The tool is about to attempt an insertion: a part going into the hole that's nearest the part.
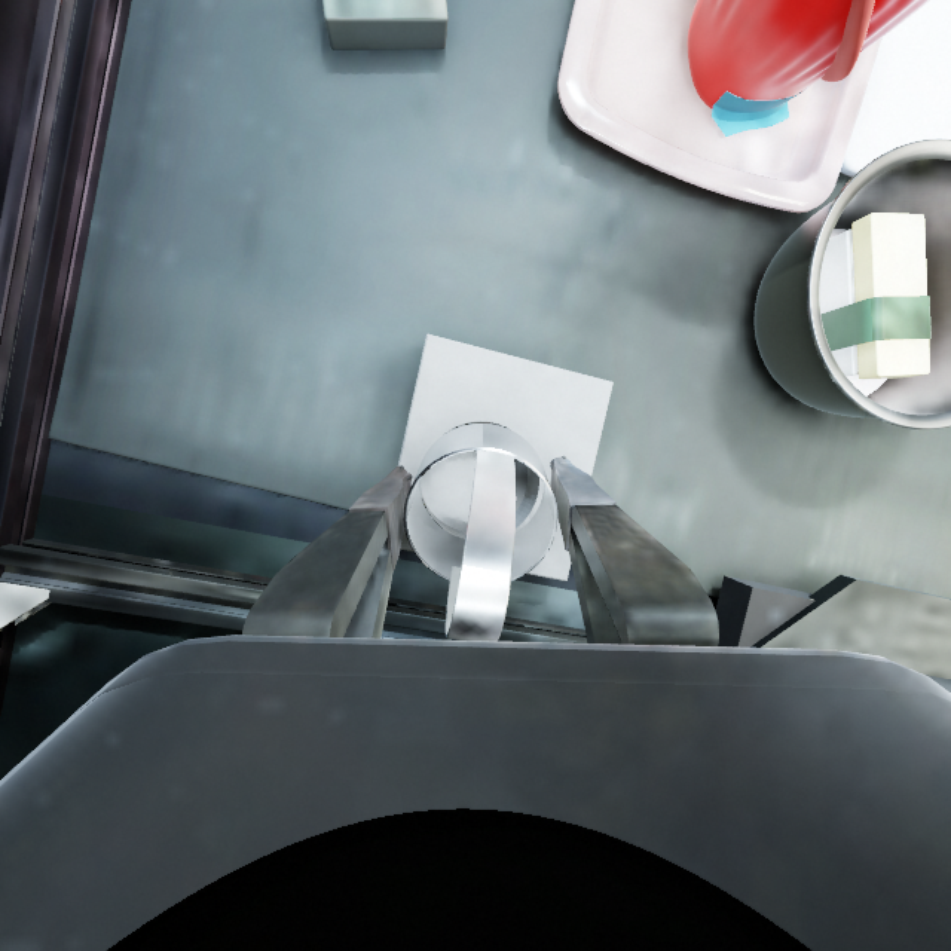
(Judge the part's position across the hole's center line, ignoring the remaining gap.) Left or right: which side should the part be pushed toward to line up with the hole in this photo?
right

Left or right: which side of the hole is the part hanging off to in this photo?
left

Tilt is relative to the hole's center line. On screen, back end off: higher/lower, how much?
Lower, 17°

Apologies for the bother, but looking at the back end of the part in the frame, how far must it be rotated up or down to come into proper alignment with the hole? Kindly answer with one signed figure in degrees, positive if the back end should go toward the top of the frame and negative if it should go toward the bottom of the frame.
+17°

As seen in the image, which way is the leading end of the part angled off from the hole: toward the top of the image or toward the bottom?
top

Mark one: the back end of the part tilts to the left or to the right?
left

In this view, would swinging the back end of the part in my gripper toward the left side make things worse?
Yes

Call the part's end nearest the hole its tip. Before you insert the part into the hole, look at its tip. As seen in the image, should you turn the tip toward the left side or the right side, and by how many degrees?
The left side, 9 degrees
